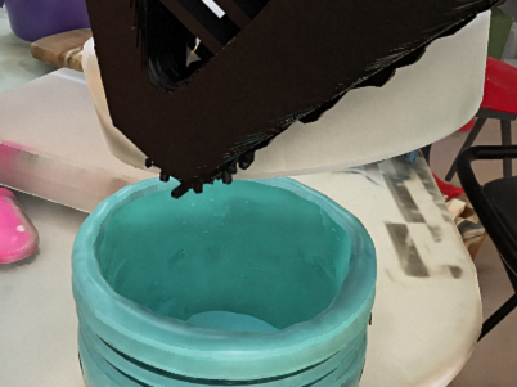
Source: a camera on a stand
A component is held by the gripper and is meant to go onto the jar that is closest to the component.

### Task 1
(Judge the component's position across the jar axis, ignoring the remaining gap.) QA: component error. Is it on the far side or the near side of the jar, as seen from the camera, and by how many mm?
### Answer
Far side, 1.2 mm

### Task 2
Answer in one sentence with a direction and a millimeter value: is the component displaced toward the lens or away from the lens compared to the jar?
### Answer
It is displaced 1.2 mm away from the lens.

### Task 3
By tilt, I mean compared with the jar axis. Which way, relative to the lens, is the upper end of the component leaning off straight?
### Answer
Away from the lens

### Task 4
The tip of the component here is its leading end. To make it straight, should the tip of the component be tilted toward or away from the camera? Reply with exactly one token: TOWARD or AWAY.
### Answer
AWAY

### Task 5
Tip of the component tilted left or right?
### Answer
Right

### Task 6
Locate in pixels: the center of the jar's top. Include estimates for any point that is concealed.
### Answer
(229, 237)

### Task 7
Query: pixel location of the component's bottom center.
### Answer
(288, 106)

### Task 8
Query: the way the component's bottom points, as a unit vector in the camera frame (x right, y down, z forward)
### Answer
[0.11, 0.82, 0.56]

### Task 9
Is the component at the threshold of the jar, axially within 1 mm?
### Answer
No

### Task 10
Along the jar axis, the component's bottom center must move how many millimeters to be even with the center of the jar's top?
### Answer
30.1 mm

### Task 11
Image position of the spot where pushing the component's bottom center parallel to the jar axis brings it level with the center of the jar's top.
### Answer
(275, 238)
